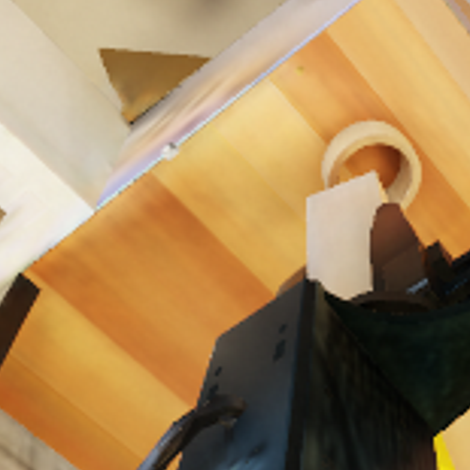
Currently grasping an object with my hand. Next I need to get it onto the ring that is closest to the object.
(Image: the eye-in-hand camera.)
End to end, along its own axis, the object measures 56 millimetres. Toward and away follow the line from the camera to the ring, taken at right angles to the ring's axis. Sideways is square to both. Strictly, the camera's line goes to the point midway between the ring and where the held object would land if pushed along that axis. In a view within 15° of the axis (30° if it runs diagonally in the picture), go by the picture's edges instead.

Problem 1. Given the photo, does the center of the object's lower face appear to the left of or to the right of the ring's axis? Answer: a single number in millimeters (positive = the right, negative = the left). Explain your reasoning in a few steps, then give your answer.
Leading end at [354, 213], ring at [375, 180]
Gap along the axis ≈ 14.4 mm
Pushed straight on, it lands at [346, 195]
Its miss has a component of 32.2 px to the left
Scale that way ≈ 2.46 px/mm
Offset = 32.2 / 2.46 = 13.1 mm
So: -13.1

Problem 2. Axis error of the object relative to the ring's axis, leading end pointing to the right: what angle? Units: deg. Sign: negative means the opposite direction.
9

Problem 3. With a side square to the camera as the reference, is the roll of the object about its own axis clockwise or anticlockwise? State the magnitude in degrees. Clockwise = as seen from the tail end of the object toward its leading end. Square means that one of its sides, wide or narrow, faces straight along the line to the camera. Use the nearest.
Anticlockwise, 14°

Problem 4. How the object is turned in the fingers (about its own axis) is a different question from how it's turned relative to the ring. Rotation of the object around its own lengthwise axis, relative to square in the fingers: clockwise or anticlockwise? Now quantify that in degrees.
Clockwise, 15°

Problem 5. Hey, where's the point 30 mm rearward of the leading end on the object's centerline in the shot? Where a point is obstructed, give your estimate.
[362, 271]

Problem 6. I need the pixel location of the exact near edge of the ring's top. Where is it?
[357, 139]

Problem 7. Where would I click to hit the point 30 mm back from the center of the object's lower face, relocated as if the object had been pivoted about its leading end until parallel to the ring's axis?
[372, 260]
